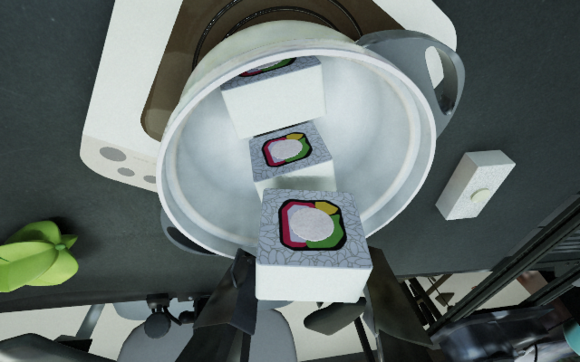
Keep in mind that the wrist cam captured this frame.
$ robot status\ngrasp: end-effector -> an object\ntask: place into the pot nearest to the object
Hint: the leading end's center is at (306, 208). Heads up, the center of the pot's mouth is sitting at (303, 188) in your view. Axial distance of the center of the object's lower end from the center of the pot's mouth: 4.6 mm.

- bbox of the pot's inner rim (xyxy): [162, 56, 431, 261]
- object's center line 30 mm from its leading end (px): (310, 268)
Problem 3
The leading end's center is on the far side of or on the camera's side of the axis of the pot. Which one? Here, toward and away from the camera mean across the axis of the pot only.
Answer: far side
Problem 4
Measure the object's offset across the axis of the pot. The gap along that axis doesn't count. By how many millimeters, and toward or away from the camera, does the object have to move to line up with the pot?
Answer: 7.5 mm toward the camera.
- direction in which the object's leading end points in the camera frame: [-0.01, -0.63, 0.77]
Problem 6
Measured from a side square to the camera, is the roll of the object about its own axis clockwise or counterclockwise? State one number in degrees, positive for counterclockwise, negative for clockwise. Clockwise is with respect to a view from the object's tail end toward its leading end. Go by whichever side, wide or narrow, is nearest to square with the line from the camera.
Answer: -10
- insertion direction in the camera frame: [-0.18, -0.68, 0.72]
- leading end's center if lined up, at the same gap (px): (305, 195)
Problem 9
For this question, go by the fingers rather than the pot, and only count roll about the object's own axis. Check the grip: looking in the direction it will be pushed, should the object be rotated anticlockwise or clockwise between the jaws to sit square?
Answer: It should be rotated anticlockwise between the jaws.
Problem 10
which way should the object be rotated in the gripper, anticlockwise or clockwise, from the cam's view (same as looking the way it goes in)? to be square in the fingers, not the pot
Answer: anticlockwise
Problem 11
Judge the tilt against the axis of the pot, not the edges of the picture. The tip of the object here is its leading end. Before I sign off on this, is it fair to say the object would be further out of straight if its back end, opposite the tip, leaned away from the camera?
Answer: No
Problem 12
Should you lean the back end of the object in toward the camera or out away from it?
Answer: away
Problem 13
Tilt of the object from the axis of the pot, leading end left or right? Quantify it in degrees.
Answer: right, 8°
